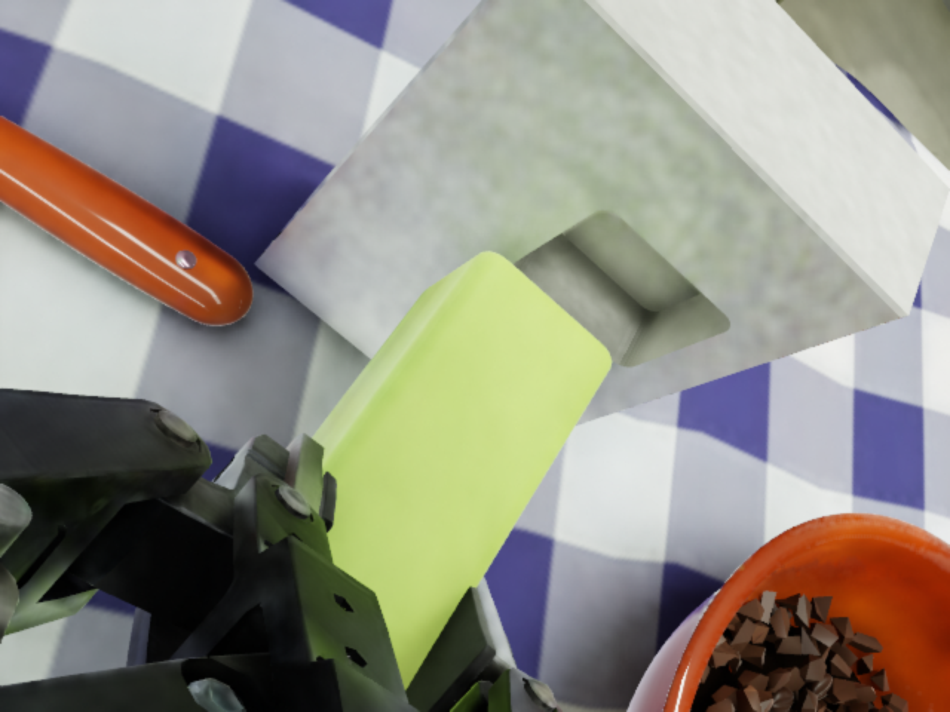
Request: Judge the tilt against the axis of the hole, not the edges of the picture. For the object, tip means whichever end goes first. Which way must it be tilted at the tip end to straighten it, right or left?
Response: left
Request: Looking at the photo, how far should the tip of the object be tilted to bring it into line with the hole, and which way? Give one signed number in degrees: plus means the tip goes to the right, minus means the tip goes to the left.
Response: -3°
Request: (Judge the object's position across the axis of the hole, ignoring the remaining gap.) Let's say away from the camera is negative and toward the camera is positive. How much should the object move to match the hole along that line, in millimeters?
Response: +9.9 mm
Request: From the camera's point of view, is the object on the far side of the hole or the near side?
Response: The far side
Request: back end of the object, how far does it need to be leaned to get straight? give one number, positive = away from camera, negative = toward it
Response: -5°
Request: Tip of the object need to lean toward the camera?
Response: No
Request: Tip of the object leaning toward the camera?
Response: Yes
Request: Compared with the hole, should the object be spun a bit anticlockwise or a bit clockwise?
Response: clockwise
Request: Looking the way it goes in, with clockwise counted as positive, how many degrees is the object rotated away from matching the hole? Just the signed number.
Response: -2
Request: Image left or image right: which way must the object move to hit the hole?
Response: Image right
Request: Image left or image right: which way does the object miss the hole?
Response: Image left
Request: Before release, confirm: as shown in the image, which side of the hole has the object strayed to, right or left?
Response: Left
